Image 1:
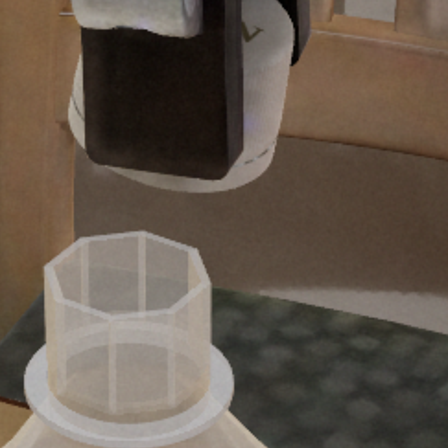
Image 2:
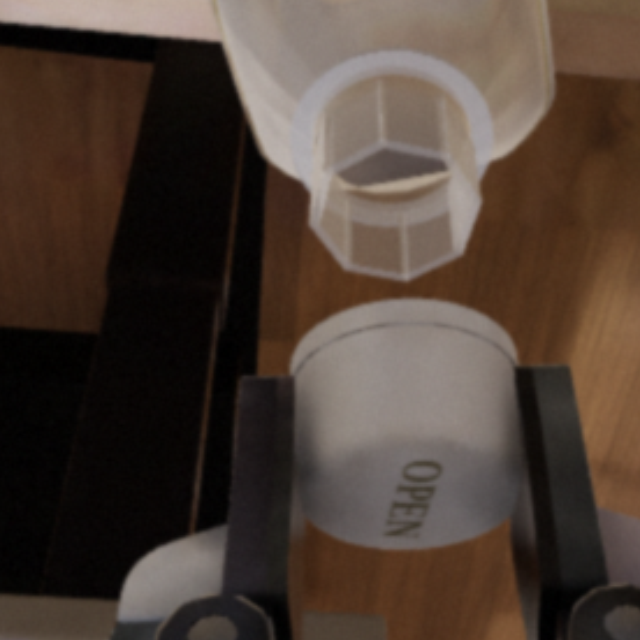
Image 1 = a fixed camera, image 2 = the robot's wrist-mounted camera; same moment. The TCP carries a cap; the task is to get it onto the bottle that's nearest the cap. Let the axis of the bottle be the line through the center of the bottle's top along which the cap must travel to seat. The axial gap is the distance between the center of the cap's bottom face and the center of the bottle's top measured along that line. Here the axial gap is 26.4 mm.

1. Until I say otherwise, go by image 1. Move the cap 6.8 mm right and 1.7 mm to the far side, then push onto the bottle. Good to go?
No. That move goes the wrong way. Swing the cap's rear end 10.8° left and 2.9° to the far side, pivoting on its leading end. Move the cap 6.8 mm left and 1.7 mm to the far side. Then push it straight on.
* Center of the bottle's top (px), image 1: (126, 275)
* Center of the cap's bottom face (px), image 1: (170, 131)
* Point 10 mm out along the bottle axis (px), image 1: (126, 219)
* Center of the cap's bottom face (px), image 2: (403, 368)
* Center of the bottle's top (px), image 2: (394, 214)
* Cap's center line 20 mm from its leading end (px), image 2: (410, 494)
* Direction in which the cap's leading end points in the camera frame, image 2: [-0.03, -0.83, 0.56]
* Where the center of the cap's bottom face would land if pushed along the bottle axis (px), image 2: (398, 251)
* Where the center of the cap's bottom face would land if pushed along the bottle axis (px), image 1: (171, 280)
